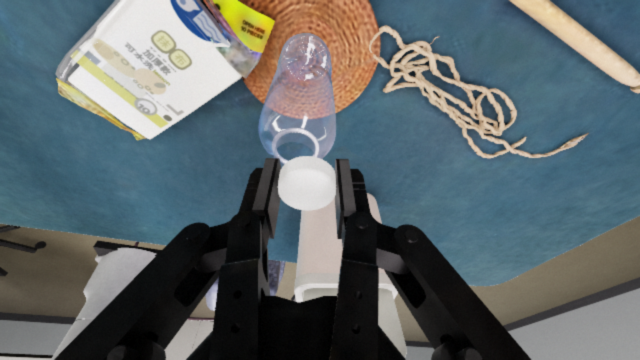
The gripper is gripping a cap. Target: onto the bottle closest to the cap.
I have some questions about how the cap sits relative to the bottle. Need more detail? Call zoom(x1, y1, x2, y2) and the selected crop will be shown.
zoom(230, 80, 380, 230)
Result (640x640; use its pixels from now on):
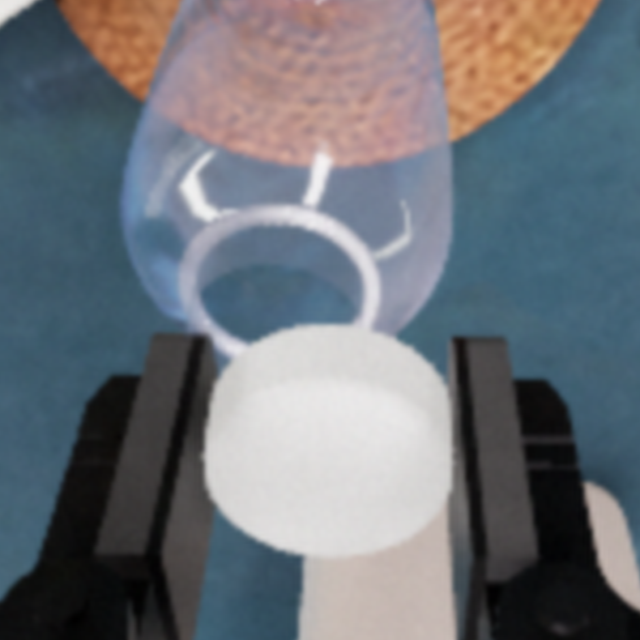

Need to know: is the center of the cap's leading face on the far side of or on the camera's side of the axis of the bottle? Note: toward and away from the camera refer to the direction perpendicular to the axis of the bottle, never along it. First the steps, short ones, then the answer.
Leading end at (332, 419), bottle at (280, 294)
Gap along the axis ≈ 28.4 mm
Pushed straight on, it lands at (338, 285)
Its miss has a component of 13.9 px towards the camera
Scale that way ≈ 5.3 px/mm
Offset = 13.9 / 5.3 = 2.6 mm
So: camera's side

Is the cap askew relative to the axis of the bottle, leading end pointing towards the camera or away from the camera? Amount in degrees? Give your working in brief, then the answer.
Leading end at (332, 419)
10 mm back along its center line: (329, 474)
If it were straight, that would be at (329, 476)
The difference has a component of 2.3 px towards the camera
At about 5.43 px/mm, that's 2.3 / 5.43 = 0.4 mm
Its back end leans asin(0.4 / 10) = 2° that way, so its leading end points away from the camera
So: away, 2°
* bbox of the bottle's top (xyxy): [176, 207, 382, 369]
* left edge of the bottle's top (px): (176, 285)
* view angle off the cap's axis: 43°
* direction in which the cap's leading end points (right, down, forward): [0.00, -0.68, 0.73]
